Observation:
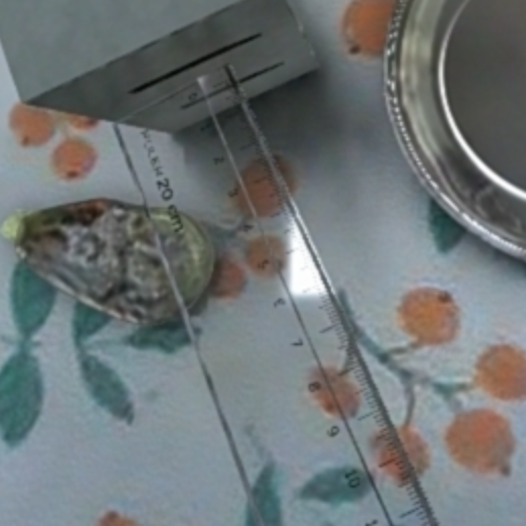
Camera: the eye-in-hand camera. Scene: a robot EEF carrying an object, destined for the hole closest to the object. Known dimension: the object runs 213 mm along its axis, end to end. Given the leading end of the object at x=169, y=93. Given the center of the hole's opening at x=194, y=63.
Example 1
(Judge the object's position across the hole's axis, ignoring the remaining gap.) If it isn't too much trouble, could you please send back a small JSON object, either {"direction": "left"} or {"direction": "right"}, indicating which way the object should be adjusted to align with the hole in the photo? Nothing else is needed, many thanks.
{"direction": "right"}

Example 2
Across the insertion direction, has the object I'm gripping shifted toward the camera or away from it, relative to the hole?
It has shifted away from the camera.

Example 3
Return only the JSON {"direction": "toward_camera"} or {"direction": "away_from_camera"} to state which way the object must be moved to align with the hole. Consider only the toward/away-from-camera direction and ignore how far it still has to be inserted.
{"direction": "toward_camera"}

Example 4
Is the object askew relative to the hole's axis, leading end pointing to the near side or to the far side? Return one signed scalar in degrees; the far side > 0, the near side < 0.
12

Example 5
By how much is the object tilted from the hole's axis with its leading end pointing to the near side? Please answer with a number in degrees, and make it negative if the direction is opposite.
-12
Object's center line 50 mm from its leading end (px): x=237, y=258
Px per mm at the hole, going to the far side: 1.0
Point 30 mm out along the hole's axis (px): x=234, y=162
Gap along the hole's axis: 0.0043 m
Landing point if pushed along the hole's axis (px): x=164, y=79
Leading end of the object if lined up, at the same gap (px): x=199, y=77
